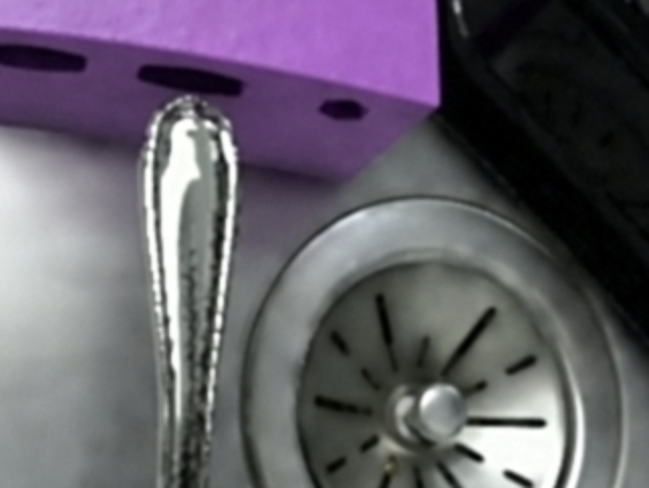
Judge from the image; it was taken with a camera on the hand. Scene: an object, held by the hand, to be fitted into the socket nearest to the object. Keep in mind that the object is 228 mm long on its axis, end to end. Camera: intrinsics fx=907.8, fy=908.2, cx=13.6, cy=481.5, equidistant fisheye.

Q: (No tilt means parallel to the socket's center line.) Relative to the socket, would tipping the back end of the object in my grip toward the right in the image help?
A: No

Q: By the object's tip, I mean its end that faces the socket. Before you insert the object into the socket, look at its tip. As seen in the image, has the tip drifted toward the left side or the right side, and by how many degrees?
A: The left side, 5 degrees
